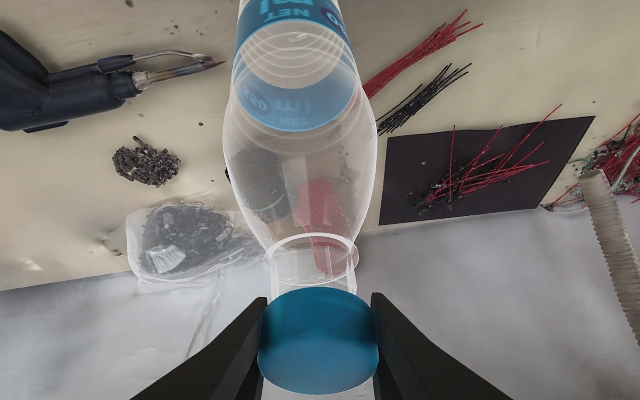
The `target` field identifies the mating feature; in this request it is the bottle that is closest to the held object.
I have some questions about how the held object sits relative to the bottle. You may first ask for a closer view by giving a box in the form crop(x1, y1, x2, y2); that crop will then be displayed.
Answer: crop(260, 240, 420, 400)
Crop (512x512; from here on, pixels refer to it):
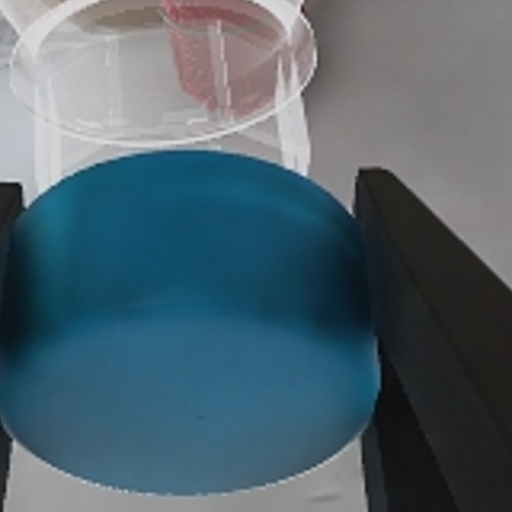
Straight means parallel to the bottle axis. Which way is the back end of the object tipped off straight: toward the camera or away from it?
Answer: The back end is tipped toward the camera.
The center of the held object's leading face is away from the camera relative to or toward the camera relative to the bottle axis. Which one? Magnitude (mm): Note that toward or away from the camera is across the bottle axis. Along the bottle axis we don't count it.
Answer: 0.7 mm away
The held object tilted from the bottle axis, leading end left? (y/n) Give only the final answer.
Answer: No
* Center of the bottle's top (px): [174, 188]
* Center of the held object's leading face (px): [185, 261]
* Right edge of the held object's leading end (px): [364, 255]
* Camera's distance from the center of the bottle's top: 11.5 cm
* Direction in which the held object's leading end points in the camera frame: [-0.01, -0.61, 0.79]
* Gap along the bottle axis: 6.8 mm
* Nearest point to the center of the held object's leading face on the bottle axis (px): [180, 258]
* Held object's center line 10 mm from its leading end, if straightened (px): [195, 374]
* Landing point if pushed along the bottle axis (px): [179, 191]
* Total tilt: 13°
